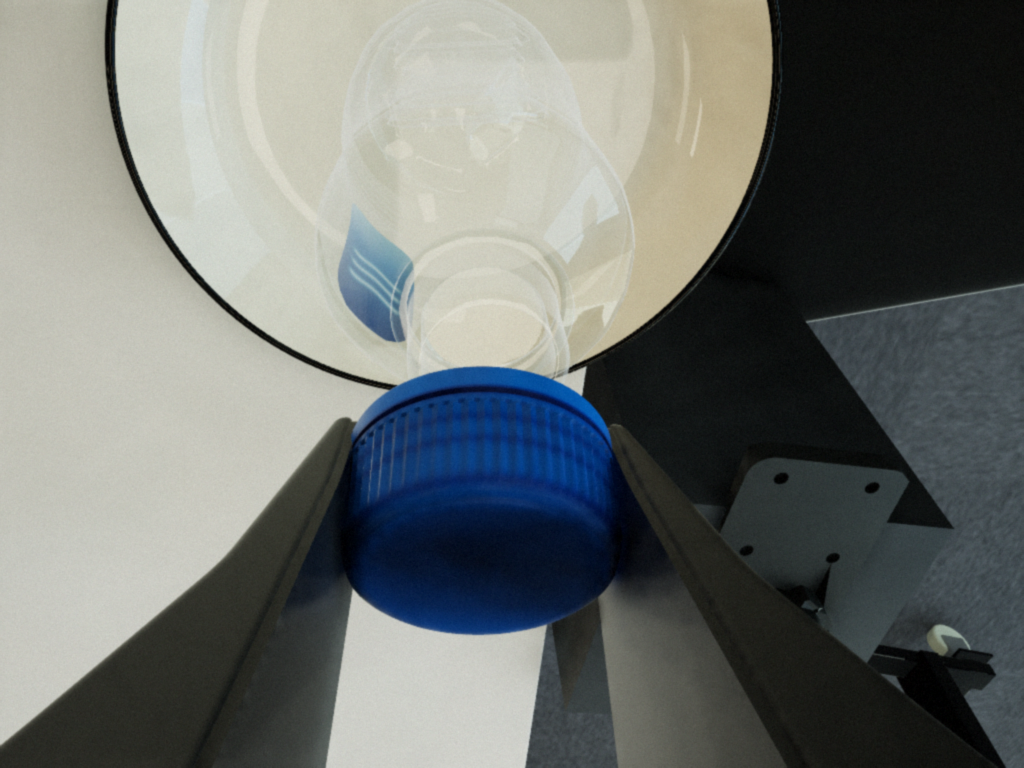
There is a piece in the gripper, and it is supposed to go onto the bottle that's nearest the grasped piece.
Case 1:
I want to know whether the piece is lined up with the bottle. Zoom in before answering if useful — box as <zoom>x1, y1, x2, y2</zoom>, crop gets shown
<zoom>100, 120, 680, 700</zoom>
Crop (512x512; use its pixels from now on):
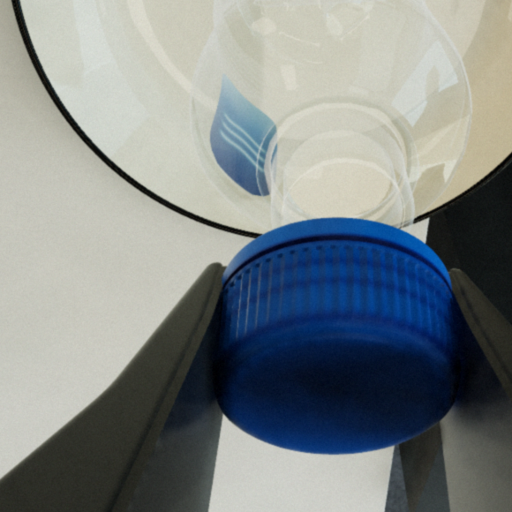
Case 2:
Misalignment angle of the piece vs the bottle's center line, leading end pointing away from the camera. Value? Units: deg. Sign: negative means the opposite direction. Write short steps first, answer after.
If it were straight, the piece would be seen about 39° from end-on
It's seen about 52° from end-on
Its back end leans 52 - 39 = 13° further from the camera, so its leading end points nearer to the camera
Answer: -13
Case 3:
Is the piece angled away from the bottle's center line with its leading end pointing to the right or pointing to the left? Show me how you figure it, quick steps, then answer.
Leading end at (336, 296)
10 mm back along its center line: (336, 356)
If it were straight, that would be at (340, 345)
The difference has a component of 5.1 px to the left
At about 7.74 px/mm, that's 5.1 / 7.74 = 0.7 mm
Its back end leans asin(0.7 / 10) = 4° that way, so its leading end points to the right
Answer: Right
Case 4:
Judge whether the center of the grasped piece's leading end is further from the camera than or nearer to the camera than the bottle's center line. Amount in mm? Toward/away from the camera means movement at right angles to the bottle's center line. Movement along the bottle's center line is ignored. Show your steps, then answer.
Leading end at (336, 296), bottle at (343, 216)
Gap along the axis ≈ 34.9 mm
Pushed straight on, it lands at (325, 171)
Its miss has a component of 46.7 px nearer to the camera
Scale that way ≈ 4.72 px/mm
Offset = 46.7 / 4.72 = 9.9 mm
Answer: Nearer, 9.9 mm
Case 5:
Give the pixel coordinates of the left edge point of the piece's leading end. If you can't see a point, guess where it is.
(221, 302)
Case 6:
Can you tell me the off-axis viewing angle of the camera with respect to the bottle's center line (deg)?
33 degrees
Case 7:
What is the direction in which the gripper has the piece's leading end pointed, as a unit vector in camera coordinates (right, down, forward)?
[-0.03, -0.73, 0.68]
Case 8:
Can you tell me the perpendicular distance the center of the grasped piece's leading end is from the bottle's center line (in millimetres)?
10.2 mm
